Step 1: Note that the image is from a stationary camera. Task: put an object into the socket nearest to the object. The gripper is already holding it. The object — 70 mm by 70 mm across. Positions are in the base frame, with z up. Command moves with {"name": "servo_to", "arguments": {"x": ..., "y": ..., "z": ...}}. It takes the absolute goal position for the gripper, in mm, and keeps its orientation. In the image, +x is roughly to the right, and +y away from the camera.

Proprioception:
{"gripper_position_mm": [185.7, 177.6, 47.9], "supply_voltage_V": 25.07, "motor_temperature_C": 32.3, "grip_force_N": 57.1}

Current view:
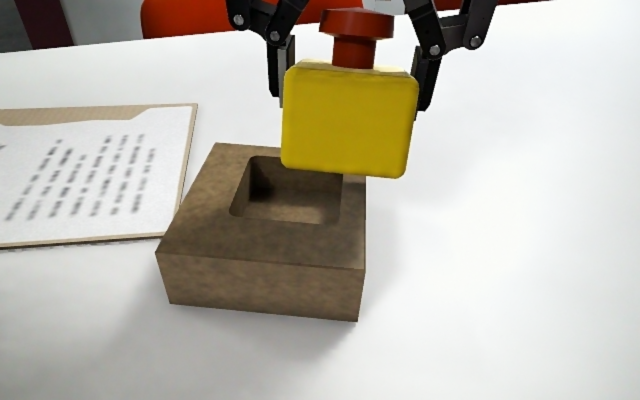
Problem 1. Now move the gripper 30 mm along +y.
{"name": "servo_to", "arguments": {"x": 185.7, "y": 207.6, "z": 47.9}}
